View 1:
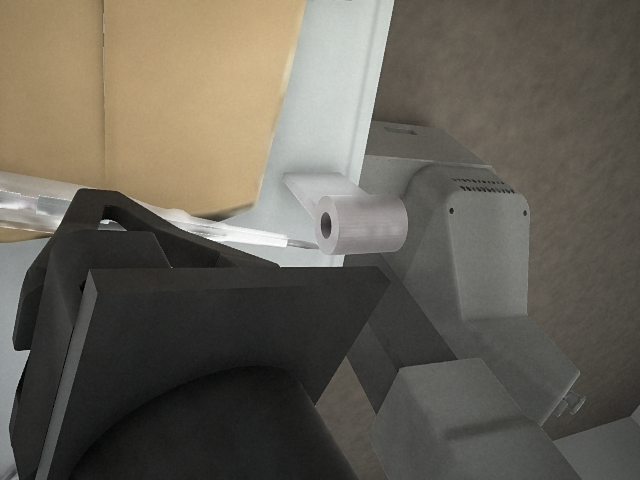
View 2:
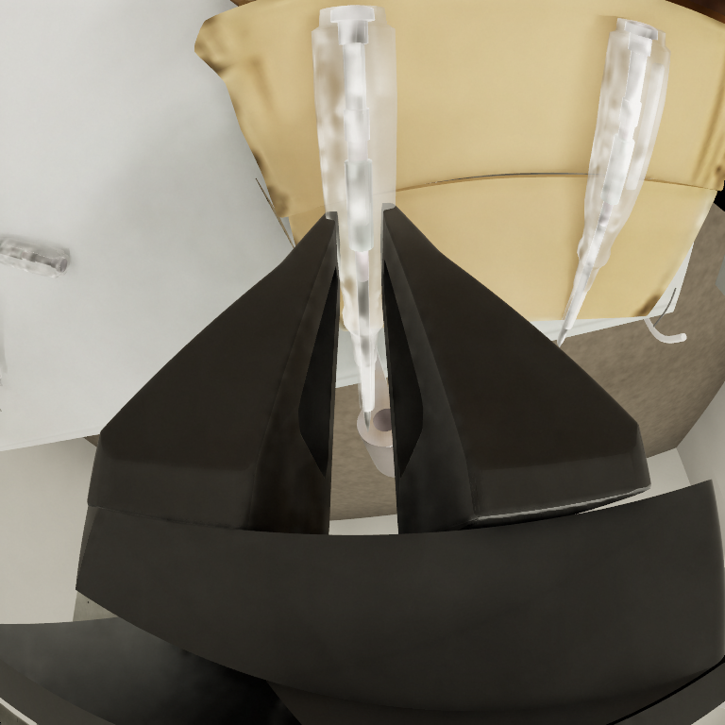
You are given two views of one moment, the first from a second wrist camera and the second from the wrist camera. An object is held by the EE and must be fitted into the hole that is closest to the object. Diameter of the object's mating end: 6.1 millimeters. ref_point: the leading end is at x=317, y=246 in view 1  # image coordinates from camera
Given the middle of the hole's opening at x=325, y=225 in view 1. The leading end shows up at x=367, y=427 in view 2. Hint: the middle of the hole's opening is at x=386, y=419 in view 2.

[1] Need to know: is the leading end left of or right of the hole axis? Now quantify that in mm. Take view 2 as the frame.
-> left, 9 mm
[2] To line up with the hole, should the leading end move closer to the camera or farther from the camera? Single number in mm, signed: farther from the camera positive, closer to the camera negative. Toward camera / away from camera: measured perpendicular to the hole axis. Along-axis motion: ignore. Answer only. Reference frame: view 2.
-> 3
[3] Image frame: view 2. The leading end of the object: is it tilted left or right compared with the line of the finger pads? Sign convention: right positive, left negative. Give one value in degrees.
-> 1
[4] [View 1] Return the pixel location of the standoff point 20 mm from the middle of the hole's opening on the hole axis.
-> x=284, y=226
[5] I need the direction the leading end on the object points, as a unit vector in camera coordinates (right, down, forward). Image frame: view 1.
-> [0.86, 0.13, 0.49]
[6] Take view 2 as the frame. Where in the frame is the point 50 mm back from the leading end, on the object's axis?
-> x=364, y=346
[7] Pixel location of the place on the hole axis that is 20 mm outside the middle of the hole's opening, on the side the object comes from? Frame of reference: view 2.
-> x=376, y=394
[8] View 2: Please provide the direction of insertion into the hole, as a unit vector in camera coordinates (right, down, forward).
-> [0.24, 0.64, 0.73]
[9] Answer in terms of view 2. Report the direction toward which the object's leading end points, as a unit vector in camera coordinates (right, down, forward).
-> [0.03, 0.66, 0.75]
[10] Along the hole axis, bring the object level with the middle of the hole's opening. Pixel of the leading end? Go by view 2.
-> x=370, y=432
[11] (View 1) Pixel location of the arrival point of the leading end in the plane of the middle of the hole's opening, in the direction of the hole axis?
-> x=326, y=246
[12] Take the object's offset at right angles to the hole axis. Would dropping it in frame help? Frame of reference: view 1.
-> No
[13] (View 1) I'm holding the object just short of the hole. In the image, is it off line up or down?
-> down
